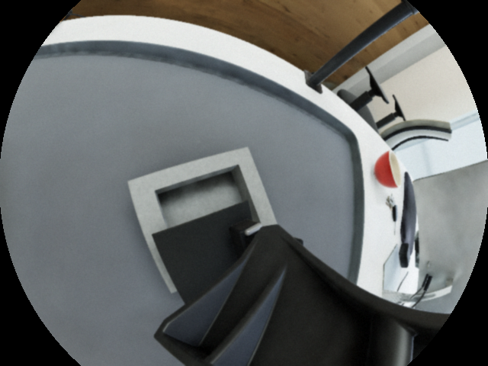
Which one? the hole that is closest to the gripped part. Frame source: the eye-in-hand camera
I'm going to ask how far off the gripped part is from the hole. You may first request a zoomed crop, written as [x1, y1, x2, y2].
[70, 10, 370, 310]
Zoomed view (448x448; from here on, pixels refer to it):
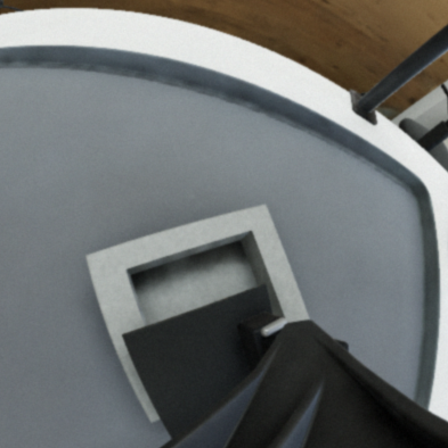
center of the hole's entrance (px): [212, 303]
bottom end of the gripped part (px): [217, 365]
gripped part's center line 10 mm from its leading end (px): [226, 373]
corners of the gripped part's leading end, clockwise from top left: [121, 334], [264, 283], [285, 380], [172, 439]
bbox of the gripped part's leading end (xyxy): [121, 283, 285, 439]
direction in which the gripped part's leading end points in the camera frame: [-0.55, 0.00, 0.83]
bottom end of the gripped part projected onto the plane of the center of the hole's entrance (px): [212, 360]
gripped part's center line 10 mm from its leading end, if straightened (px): [222, 369]
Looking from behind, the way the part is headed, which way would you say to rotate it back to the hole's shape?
Counterclockwise.
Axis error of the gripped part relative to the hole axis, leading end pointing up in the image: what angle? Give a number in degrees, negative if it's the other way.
+10.2
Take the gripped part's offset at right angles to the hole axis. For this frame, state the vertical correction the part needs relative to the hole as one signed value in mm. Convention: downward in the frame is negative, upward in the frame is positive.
+29.8 mm
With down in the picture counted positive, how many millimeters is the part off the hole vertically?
29.8 mm
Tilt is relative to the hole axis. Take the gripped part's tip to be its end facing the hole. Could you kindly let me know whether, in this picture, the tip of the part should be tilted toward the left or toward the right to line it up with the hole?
The tip should be tilted toward the right.
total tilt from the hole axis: 15.3°
